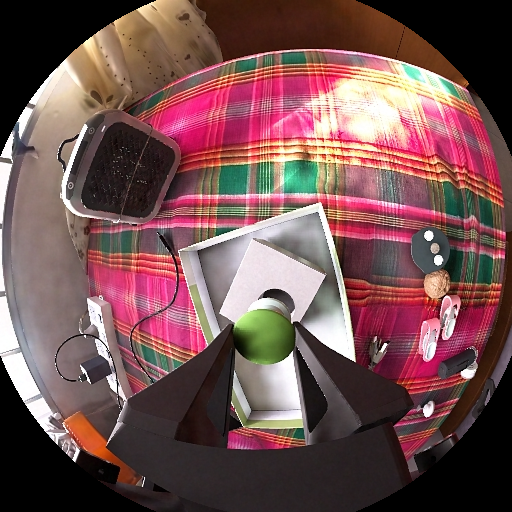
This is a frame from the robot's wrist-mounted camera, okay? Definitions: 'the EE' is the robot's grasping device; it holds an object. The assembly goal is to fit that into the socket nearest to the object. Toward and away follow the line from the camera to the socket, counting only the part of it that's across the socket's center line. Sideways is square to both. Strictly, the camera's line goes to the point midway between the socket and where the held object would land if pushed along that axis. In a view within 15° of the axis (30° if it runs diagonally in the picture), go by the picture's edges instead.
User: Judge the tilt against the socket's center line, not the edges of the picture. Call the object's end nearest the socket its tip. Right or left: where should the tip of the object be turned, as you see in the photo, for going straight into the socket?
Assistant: right
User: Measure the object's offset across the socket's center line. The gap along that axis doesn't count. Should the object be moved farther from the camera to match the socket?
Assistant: Yes
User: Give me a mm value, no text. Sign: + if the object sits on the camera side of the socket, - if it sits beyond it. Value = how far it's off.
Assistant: 2
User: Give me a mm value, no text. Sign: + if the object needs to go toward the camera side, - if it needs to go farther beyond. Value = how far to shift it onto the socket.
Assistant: -2
